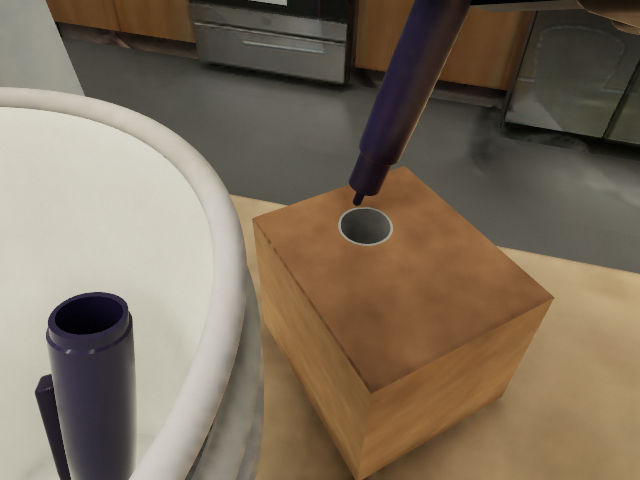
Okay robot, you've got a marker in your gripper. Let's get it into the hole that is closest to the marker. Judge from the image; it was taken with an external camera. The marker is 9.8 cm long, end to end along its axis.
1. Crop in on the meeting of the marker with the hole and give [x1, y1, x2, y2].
[210, 30, 440, 260]
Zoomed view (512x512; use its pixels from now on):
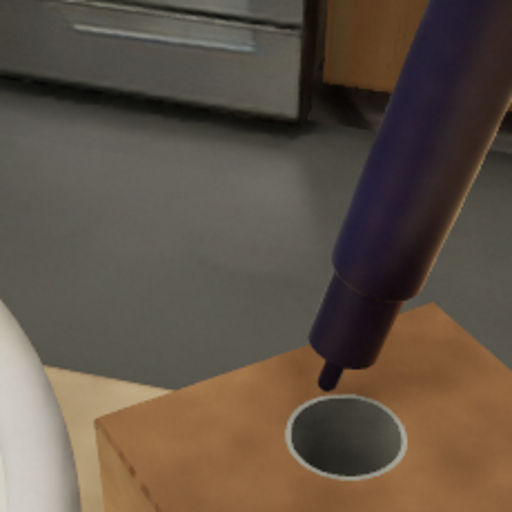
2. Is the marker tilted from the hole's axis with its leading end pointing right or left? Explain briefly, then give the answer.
Leading end at [324, 389]
30 mm back along its center line: [410, 192]
If it were straight, that would be at [339, 182]
The difference has a component of 71.2 px right
At about 9.0 px/mm, that's 71.2 / 9.0 = 7.9 mm
Its top leans asin(7.9 / 30) = 15° that way, so its leading end points left
Final answer: Left
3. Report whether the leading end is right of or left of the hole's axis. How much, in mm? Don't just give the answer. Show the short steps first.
Leading end at [324, 389], hole at [346, 435]
Gap along the axis ≈ 2.4 mm
Pushed straight in, it lands at [323, 403]
Its miss has a component of 25.4 px left
Scale that way ≈ 7.72 px/mm
Offset = 25.4 / 7.72 = 3.3 mm
Final answer: Left, 3.3 mm
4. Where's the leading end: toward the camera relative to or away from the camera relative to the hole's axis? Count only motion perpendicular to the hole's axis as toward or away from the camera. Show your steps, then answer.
Leading end at [324, 389], hole at [346, 435]
Gap along the axis ≈ 2.4 mm
Pushed straight in, it lands at [323, 403]
Its miss has a component of 30.2 px away from the camera
Scale that way ≈ 5.1 px/mm
Offset = 30.2 / 5.1 = 5.9 mm
Final answer: Away
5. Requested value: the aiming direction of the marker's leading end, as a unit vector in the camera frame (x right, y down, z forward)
[-0.27, 0.69, 0.67]
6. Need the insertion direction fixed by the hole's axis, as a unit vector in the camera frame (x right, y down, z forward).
[-0.01, 0.72, 0.70]
